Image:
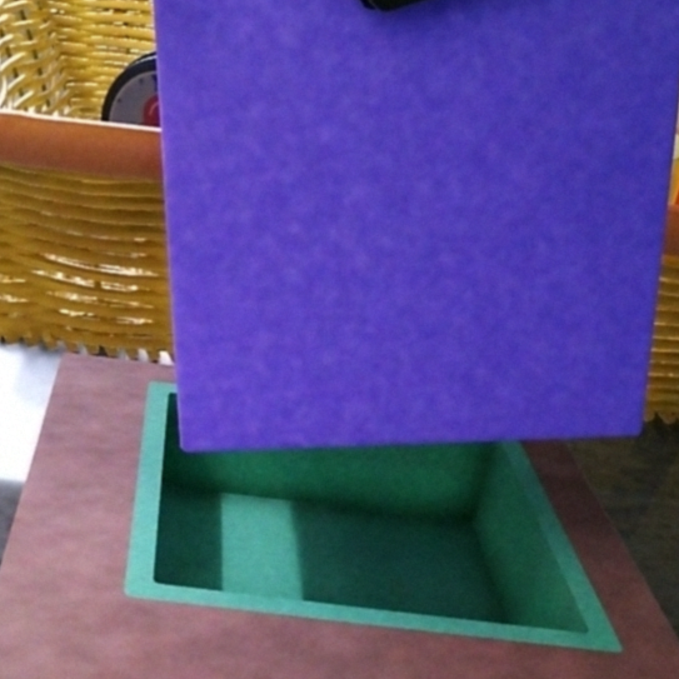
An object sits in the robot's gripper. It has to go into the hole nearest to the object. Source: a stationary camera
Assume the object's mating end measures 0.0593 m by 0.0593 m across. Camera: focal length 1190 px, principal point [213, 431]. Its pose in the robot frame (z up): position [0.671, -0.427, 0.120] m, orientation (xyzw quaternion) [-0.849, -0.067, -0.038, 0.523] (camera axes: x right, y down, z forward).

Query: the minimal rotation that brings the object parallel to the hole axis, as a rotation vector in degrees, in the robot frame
[2, 11, 0]

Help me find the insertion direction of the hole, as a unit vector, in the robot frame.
[0.00, 0.00, -1.00]

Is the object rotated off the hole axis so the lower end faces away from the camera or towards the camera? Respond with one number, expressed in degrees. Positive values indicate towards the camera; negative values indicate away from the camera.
+1
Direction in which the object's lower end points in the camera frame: [0.05, 0.91, 0.41]
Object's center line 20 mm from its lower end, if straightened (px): [410, 238]
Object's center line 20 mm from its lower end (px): [384, 235]
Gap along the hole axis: 21.7 mm

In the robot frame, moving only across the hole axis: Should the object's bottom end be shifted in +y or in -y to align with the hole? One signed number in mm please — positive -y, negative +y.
+2.8

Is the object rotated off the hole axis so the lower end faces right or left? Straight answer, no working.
Right

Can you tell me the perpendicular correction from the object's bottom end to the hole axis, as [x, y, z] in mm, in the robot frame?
[-0.8, -2.8, 0.0]
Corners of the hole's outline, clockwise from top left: [168, 392], [497, 432], [590, 633], [152, 583]
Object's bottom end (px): [383, 364]

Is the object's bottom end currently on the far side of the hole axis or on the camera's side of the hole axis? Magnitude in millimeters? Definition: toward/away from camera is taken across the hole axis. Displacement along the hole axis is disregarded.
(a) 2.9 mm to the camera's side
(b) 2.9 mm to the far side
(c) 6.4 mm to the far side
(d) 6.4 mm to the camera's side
b

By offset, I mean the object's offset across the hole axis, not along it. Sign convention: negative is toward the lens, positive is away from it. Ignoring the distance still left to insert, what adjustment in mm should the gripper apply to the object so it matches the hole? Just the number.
-2.9

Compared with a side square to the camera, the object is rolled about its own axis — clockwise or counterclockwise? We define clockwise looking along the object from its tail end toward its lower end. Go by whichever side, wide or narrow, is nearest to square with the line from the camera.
Counterclockwise

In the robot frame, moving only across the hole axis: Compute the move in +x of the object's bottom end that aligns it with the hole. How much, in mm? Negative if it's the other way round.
-0.8

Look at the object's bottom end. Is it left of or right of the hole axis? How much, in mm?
0.4 mm right

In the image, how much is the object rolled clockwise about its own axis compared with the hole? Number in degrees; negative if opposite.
+1
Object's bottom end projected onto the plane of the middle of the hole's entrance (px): [356, 488]
